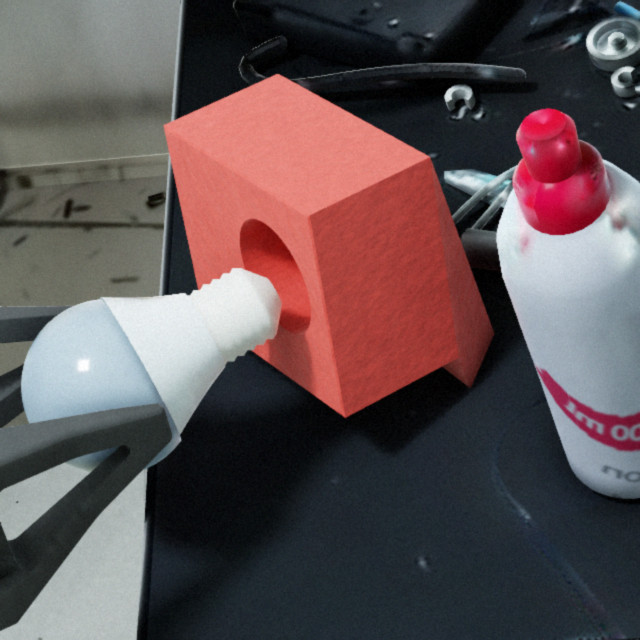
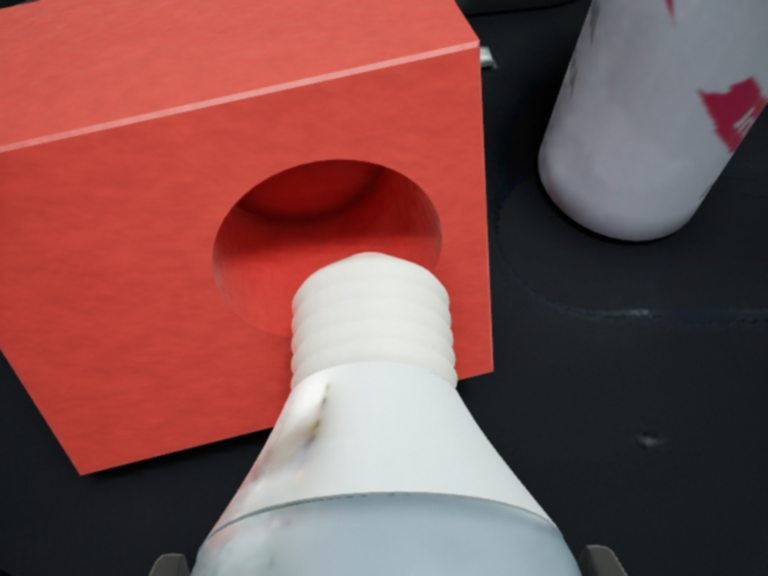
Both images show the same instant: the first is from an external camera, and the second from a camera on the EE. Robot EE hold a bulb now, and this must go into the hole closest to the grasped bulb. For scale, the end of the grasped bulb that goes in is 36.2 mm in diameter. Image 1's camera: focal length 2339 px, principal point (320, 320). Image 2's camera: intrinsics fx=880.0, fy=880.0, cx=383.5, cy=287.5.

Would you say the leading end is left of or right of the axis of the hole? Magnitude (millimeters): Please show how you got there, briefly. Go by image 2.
Leading end at (369, 269), hole at (329, 257)
Gap along the axis ≈ 4.4 mm
Pushed straight in, it lands at (363, 253)
Its miss has a component of 34.2 px right
Scale that way ≈ 5.79 px/mm
Offset = 34.2 / 5.79 = 5.9 mm
So: right, 5.9 mm
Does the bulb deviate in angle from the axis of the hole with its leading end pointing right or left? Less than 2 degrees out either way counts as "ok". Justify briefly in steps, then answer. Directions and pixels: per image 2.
Leading end at (369, 269)
50 mm back along its center line: (382, 564)
If it were straight, that would be at (449, 520)
The difference has a component of 77.9 px left
At about 7.48 px/mm, that's 77.9 / 7.48 = 10.4 mm
Its tail end leans asin(10.4 / 50) = 12° that way, so its leading end points right
So: right
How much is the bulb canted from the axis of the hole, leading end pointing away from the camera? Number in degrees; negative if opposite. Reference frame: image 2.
-11
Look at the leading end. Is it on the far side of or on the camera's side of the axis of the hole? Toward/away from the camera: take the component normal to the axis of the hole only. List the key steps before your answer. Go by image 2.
Image 2: leading end at (369, 269), hole at (329, 257)
Image 1: leading end at (274, 291), hole at (274, 276)
Let g be the gap along the axis, d the offset away from image 2's camera, and s the offset to the right in image 2
s ≈ 5.9 mm
In image 2 it looks 3.7 mm out along the axis: 0.66 g + 0.75 d - 0.02 s = 3.7
In image 1 it looks 4.1 mm across the axis (down is positive): 0.86 d + 0.51 s = 4.1
Solving: g = 4.3 mm, d = 1.3 mm
So: far side
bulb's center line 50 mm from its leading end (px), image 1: (137, 368)
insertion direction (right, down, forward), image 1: [0.81, -0.41, 0.41]
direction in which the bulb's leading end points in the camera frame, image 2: [-0.05, -0.83, 0.56]
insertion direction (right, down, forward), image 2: [-0.22, -0.67, 0.71]
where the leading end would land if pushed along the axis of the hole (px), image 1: (285, 286)
